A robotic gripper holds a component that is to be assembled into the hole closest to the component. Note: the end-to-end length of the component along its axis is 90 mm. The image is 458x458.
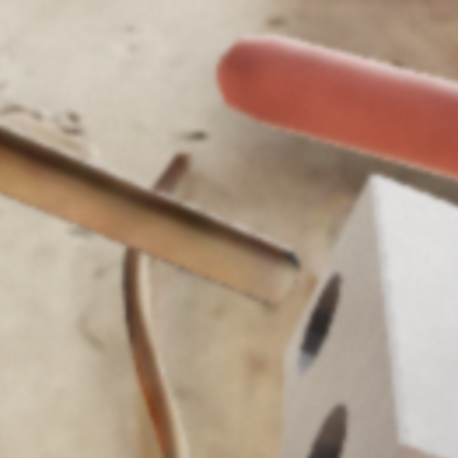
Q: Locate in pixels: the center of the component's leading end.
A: [290, 281]

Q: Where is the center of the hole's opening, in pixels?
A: [319, 323]

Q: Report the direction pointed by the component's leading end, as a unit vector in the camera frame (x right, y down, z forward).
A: [0.88, 0.41, 0.25]

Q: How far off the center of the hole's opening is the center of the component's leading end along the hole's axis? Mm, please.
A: 5.4 mm

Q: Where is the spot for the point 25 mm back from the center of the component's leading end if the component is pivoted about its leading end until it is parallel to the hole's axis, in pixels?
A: [34, 182]

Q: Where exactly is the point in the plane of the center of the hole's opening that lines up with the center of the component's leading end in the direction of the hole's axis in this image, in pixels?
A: [343, 302]

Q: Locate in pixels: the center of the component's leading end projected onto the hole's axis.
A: [268, 303]

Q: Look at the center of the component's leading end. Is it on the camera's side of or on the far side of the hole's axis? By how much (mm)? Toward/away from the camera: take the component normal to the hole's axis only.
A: Camera's side, 7.0 mm
